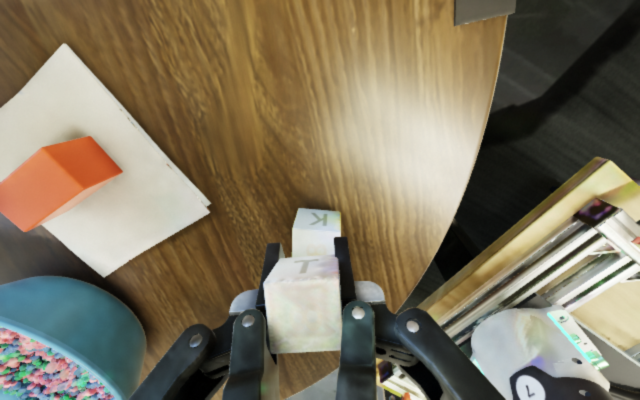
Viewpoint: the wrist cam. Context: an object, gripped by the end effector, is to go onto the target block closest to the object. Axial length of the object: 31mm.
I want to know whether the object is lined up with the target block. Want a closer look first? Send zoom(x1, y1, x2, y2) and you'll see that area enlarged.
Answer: zoom(130, 150, 380, 400)
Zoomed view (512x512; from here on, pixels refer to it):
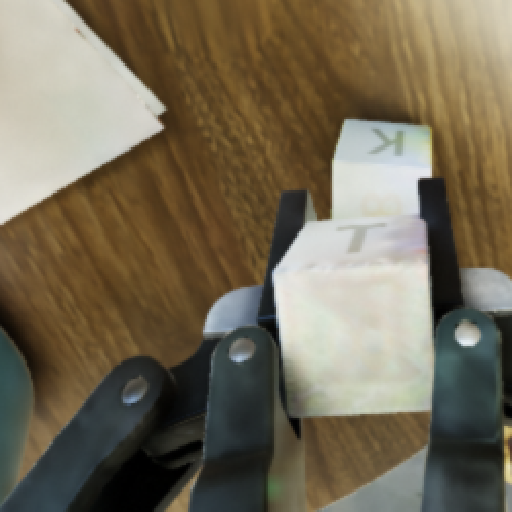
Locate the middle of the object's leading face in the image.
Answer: (370, 275)
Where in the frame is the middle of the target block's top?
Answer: (379, 206)
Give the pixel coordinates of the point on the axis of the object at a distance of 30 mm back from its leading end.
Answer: (356, 338)
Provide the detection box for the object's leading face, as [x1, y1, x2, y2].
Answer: [304, 211, 435, 337]
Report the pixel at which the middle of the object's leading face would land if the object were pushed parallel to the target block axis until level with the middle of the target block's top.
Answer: (381, 195)
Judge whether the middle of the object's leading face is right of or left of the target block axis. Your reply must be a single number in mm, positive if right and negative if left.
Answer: 0.1
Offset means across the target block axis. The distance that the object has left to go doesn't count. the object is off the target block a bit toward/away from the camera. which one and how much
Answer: toward, 3.9 mm
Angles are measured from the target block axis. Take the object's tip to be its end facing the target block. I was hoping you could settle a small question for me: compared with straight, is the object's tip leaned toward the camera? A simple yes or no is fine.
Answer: No
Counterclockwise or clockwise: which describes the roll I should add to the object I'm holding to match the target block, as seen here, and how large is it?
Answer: Clockwise, 9°.
